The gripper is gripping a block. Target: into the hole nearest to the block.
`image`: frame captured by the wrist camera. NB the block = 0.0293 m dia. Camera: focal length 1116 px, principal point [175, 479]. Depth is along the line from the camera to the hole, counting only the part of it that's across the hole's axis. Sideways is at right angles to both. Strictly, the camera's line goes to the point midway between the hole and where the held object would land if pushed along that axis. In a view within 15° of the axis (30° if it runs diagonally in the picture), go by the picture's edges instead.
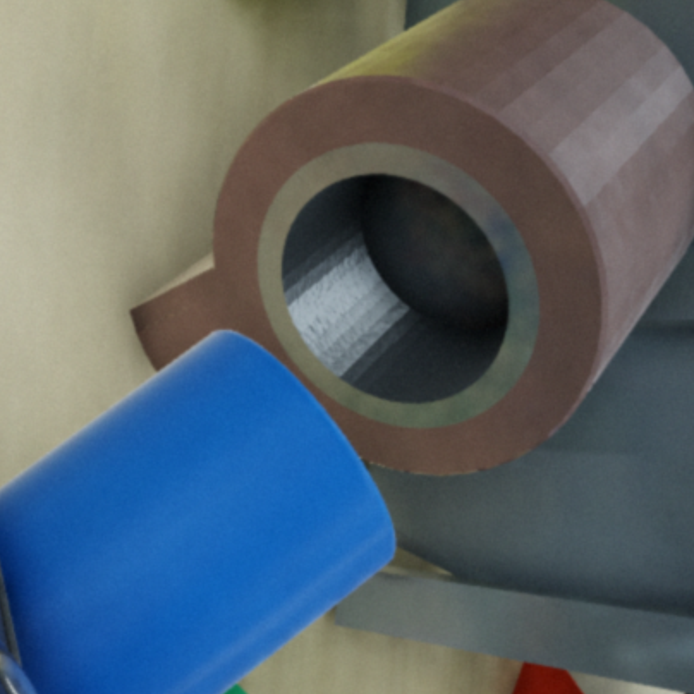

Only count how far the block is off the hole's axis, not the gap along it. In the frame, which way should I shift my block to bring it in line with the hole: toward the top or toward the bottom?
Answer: top
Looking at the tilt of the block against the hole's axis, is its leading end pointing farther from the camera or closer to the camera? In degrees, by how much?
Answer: 32° closer
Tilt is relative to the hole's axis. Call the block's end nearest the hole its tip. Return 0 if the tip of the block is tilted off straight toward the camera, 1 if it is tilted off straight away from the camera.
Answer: 0
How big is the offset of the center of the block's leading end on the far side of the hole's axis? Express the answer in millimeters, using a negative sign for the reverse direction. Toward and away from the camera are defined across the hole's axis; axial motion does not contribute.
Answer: -5.4
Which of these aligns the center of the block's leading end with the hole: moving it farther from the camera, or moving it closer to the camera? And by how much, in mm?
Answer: 5.4 mm farther
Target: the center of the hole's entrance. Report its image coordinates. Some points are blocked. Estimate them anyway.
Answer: [388, 294]
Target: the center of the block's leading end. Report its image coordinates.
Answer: [302, 444]
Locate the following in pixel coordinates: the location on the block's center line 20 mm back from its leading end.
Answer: [147, 562]
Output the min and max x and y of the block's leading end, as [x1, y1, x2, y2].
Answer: [214, 326, 399, 559]
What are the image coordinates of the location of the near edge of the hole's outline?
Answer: [468, 214]
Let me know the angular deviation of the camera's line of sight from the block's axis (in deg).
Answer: 75
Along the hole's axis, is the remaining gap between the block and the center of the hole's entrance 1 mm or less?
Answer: No
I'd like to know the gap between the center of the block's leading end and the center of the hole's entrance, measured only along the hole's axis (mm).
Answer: 36.3
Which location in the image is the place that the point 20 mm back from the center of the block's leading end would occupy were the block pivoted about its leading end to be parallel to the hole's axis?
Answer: [195, 553]
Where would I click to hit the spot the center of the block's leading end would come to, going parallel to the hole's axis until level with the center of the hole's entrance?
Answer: [446, 300]
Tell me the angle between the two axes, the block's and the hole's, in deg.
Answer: 33
